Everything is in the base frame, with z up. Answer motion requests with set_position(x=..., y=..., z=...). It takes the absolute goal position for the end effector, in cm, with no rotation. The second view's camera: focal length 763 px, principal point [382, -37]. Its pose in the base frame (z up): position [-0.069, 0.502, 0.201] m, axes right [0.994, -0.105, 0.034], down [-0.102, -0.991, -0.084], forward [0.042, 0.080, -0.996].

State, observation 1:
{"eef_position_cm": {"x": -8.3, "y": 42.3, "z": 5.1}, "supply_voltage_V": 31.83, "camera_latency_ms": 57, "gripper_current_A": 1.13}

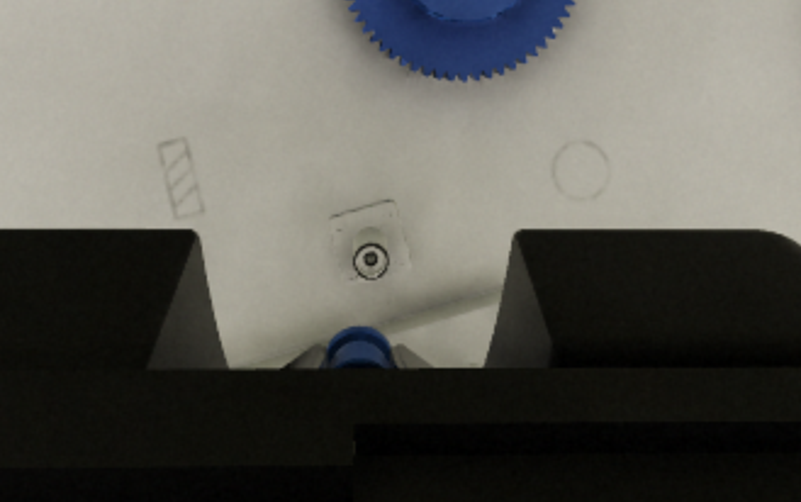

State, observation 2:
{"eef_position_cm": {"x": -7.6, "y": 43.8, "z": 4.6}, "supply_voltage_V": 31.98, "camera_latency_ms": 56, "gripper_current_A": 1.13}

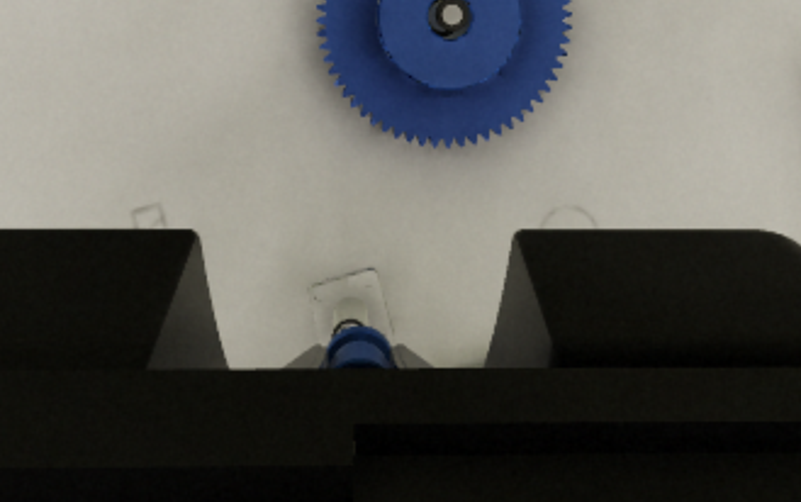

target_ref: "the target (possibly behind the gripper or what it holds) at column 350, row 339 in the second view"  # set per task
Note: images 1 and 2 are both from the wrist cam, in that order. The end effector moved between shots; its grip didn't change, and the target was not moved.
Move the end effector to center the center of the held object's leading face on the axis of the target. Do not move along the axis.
set_position(x=-7.8, y=43.6, z=4.6)
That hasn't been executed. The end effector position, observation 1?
{"x": -8.3, "y": 42.3, "z": 5.1}
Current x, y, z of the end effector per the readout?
{"x": -7.6, "y": 43.8, "z": 4.6}
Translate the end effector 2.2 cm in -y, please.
set_position(x=-7.6, y=41.6, z=4.6)
